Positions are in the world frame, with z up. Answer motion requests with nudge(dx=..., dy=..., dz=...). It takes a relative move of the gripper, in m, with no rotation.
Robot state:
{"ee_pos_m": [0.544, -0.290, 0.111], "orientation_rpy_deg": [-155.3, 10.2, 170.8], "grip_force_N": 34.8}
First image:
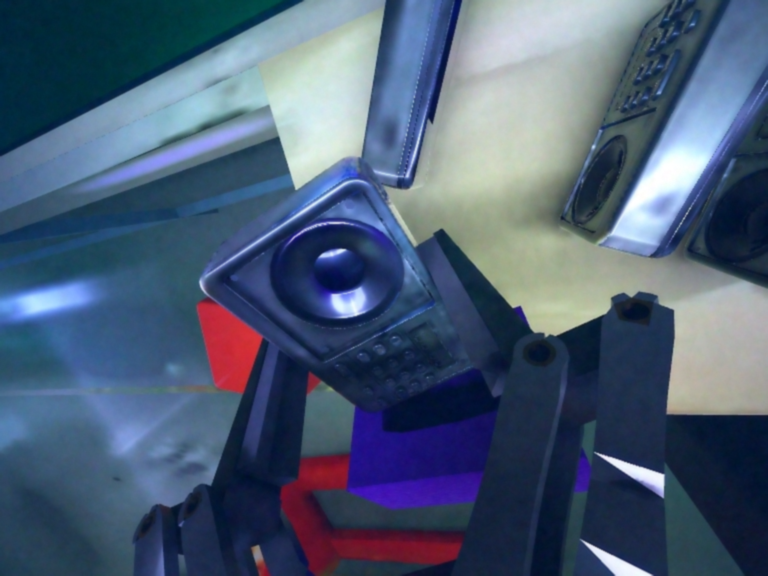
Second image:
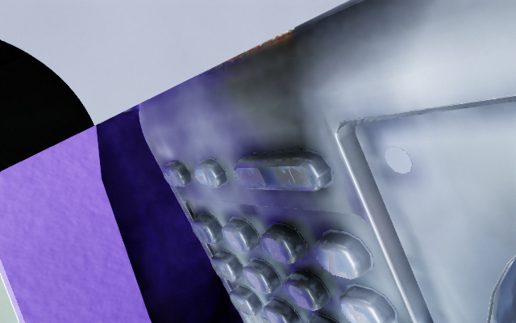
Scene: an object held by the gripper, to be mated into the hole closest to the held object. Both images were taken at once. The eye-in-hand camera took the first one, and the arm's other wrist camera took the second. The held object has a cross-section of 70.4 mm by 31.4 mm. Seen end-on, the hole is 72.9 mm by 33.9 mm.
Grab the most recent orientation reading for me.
[-155.3, 10.2, 170.8]
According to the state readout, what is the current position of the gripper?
[0.544, -0.290, 0.111]
